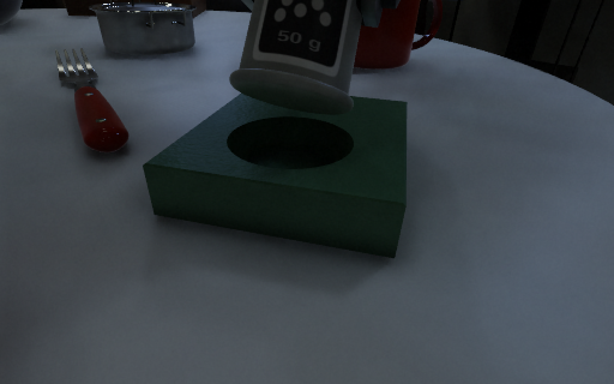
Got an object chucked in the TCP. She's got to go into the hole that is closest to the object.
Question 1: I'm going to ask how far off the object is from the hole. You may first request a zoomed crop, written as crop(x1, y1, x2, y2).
crop(170, 0, 420, 250)
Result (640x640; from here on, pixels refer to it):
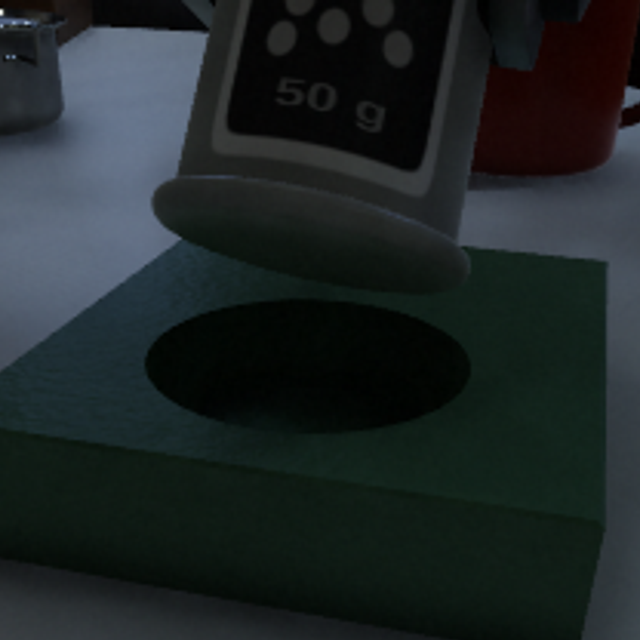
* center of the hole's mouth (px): (309, 356)
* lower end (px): (309, 257)
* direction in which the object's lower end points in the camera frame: [-0.20, 0.98, 0.06]
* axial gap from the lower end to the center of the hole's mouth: 15.3 mm
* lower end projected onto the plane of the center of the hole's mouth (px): (308, 354)

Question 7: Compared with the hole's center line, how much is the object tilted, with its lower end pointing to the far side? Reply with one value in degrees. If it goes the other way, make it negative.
-28.3

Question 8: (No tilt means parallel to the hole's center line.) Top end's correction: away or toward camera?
toward

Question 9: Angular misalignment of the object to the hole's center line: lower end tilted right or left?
left

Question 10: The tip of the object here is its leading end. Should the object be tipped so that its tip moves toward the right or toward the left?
Its tip should move toward the right.

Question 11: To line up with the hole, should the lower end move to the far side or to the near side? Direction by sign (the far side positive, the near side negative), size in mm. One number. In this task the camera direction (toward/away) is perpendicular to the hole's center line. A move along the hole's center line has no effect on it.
-0.6
